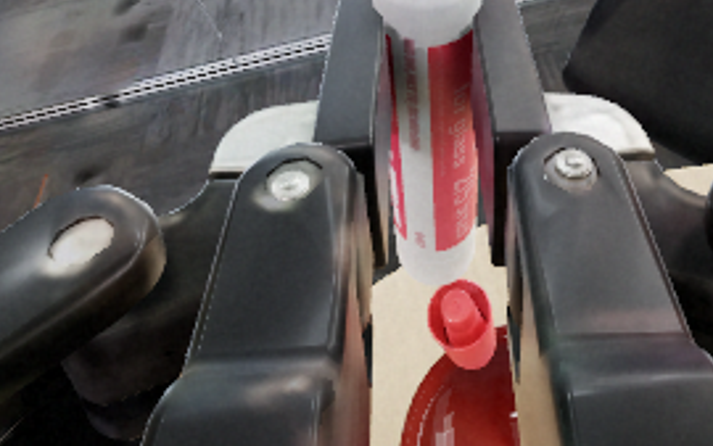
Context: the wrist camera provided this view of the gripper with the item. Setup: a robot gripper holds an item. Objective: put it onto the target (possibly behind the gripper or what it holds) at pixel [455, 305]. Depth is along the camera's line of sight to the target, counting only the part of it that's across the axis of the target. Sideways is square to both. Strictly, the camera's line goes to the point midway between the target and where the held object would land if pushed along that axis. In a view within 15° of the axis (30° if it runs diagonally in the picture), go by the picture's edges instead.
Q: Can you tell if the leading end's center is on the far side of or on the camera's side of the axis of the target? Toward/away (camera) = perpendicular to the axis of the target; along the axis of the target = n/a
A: Camera's side
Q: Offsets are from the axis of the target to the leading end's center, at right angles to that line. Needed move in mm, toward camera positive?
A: -4 mm
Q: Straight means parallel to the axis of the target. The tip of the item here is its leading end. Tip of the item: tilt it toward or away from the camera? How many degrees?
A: Toward, 4°
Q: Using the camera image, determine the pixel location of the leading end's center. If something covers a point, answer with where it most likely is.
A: (436, 247)
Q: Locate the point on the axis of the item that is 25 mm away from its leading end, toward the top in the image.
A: (434, 192)
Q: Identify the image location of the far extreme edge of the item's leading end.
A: (422, 213)
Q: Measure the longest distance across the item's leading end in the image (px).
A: 78
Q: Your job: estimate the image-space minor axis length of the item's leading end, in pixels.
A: 76
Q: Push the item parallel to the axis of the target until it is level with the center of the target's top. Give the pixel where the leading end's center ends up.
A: (464, 315)
